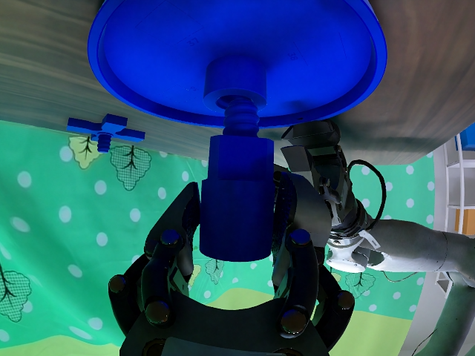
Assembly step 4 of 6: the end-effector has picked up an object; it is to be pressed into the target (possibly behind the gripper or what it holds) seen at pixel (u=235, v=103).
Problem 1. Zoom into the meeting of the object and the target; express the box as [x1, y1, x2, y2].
[110, 20, 340, 250]
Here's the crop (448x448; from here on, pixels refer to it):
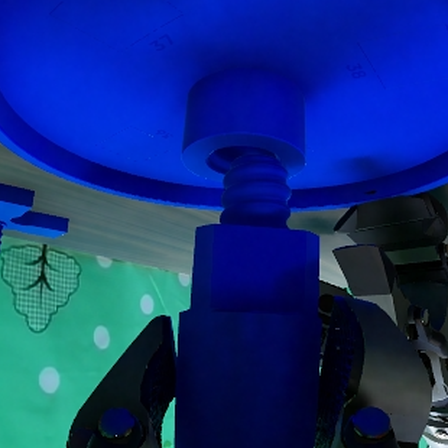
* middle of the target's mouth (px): (244, 163)
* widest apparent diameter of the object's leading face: 54 px
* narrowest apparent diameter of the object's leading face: 22 px
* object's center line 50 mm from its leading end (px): (250, 318)
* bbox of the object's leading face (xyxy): [230, 152, 284, 174]
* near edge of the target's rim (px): (244, 146)
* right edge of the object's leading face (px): (284, 166)
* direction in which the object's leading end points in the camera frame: [0.05, -1.00, 0.07]
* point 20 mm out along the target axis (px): (241, 216)
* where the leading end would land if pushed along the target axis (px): (257, 152)
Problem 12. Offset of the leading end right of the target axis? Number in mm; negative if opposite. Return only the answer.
4.5
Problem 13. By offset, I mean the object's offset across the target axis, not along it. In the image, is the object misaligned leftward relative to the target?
No
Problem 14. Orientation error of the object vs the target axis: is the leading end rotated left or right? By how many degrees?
right, 1°
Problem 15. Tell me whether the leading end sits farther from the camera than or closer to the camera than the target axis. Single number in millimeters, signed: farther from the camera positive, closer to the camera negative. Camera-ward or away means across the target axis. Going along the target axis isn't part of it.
-9.2
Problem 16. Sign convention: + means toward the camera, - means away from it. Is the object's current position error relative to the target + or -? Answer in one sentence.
The error is +.
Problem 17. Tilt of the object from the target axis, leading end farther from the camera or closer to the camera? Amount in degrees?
0°
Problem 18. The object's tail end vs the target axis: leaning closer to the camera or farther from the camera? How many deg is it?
0°
